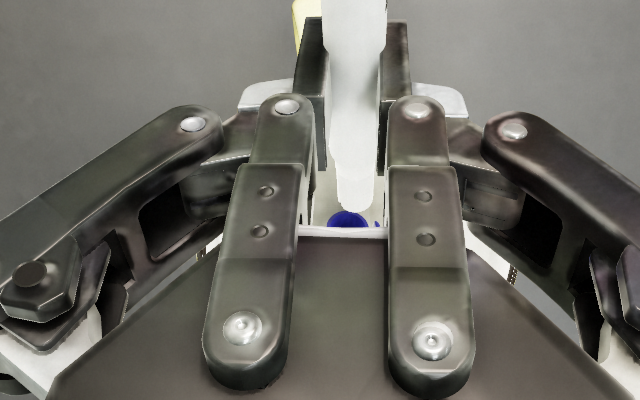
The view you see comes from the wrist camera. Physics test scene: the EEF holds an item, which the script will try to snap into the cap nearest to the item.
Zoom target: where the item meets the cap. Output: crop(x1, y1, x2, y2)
crop(250, 90, 430, 270)
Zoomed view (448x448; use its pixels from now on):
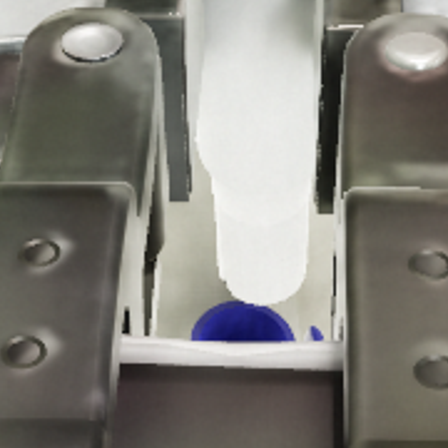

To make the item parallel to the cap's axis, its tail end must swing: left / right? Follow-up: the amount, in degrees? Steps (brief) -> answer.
Leading end at (262,266)
50 mm back along its center line: (260,36)
If it were straight, that would be at (323,33)
The difference has a component of 60.1 px left
At about 9.19 px/mm, that's 60.1 / 9.19 = 6.5 mm
Its tail end leans asin(6.5 / 50) = 7° that way, so its leading end points right
Final answer: right, 7 degrees

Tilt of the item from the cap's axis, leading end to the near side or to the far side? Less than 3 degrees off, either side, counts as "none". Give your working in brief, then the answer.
If it were straight, the item would be seen about 32° from end-on
It's seen about 30° from end-on
Its tail end leans 32 - 30 = 2° to the near side, so its leading end points to the far side
Final answer: none

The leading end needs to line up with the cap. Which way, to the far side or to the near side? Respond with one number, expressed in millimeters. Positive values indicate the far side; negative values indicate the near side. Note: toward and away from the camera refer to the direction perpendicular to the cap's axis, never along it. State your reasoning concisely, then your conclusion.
Leading end at (262,266), cap at (243,346)
Gap along the axis ≈ 19.7 mm
Pushed straight in, it lands at (244,335)
Its miss has a component of 11.2 px to the far side
Scale that way ≈ 6.01 px/mm
Offset = 11.2 / 6.01 = 1.9 mm
Final answer: -1.9
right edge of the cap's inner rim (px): (288,358)
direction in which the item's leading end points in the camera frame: [0.05, 0.50, 0.87]
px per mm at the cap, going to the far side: 6.0
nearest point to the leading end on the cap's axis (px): (261,278)
